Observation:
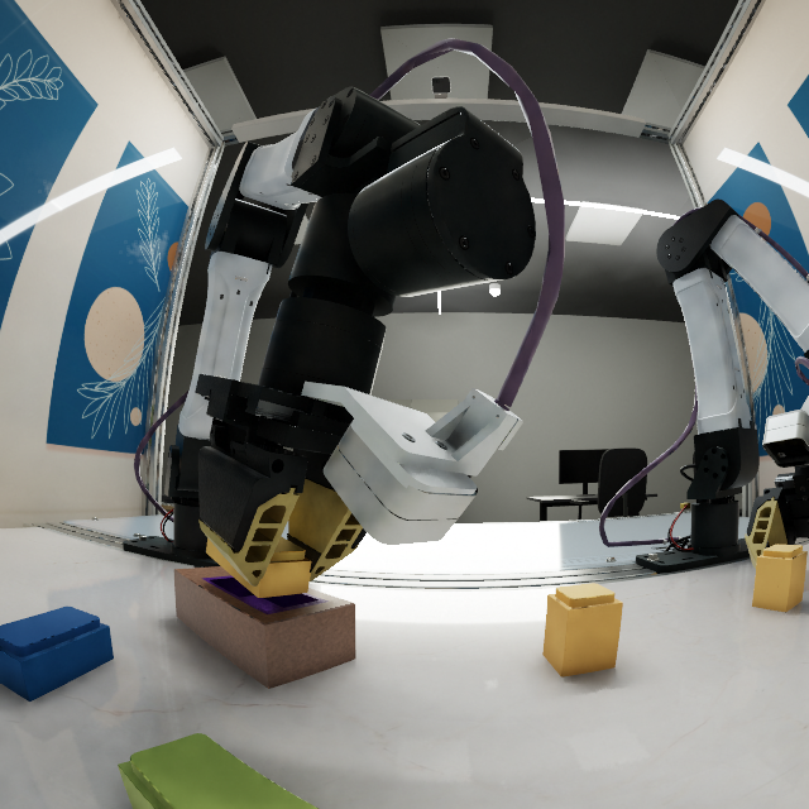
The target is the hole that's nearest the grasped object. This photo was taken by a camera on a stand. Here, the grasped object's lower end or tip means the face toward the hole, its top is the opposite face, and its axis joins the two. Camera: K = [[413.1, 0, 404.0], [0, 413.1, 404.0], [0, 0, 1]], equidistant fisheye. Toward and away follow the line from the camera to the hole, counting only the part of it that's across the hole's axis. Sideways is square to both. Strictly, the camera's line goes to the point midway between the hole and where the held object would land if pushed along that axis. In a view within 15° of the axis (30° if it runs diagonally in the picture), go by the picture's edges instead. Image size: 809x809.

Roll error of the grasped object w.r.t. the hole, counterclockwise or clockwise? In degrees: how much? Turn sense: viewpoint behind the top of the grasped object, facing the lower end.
0°
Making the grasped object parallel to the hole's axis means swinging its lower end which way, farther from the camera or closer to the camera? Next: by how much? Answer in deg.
Closer, 7°
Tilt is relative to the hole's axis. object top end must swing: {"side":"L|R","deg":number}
{"side":"L","deg":8}
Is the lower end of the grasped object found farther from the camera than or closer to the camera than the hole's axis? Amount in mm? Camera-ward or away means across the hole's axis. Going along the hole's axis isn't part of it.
Can't tell exactly from this view: probably between 12 mm closer and 0 mm. I'd look again from closer, or from another side.
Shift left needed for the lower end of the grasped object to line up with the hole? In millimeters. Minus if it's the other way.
-4
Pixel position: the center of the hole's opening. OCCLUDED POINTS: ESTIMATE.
(259, 590)
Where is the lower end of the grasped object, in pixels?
(253, 572)
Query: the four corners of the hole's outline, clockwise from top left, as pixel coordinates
(208, 579), (255, 575), (320, 600), (265, 611)
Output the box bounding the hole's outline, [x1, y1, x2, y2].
[208, 575, 320, 611]
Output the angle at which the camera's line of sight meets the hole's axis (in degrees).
74°
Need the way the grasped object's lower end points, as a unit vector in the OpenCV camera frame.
[-0.19, 0.98, -0.11]
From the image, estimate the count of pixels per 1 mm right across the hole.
1.7
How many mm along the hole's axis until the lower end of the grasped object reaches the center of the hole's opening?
12 mm
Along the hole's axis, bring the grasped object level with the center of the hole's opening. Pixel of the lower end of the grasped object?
(253, 592)
